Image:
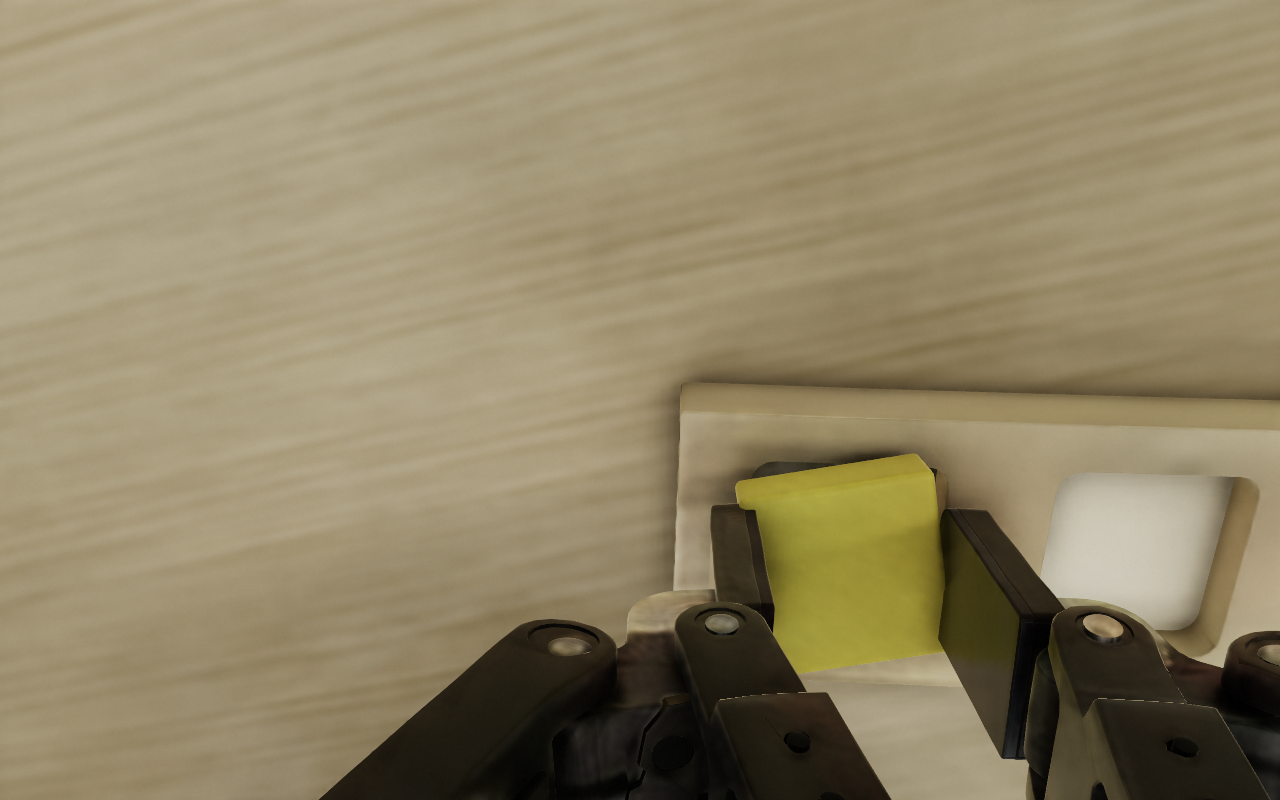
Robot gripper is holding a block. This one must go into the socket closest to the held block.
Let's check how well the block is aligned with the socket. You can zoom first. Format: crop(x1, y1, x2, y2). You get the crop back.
crop(570, 270, 1010, 710)
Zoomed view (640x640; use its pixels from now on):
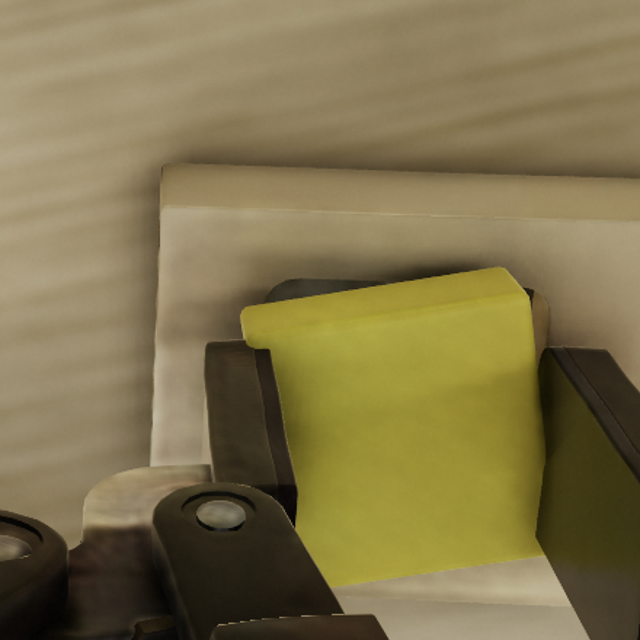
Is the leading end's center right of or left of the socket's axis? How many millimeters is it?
0.5 mm left
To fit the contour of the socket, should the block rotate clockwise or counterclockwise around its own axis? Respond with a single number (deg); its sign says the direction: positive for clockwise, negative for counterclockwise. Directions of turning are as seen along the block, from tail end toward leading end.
11
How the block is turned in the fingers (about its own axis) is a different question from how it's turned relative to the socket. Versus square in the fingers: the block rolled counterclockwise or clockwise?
Counterclockwise
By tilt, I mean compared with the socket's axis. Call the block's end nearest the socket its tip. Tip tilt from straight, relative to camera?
8° away from the camera.
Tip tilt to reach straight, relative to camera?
8° toward the camera.
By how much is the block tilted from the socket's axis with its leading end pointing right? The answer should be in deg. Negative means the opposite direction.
-4
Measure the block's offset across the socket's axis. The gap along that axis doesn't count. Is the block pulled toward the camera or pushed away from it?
pulled
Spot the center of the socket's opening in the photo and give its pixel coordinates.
[394, 418]
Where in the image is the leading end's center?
[388, 411]
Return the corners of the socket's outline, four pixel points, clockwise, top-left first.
[264, 276], [556, 288], [516, 550], [245, 537]
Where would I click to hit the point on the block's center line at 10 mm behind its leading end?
[404, 446]
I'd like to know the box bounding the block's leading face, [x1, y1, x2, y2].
[238, 262, 534, 552]
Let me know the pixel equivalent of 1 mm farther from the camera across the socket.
7.2
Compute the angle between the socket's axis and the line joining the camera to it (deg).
32
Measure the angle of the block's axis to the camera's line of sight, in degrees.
24
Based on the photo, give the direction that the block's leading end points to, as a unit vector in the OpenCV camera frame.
[0.01, -0.24, 0.97]
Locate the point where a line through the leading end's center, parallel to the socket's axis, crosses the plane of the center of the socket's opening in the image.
[382, 385]
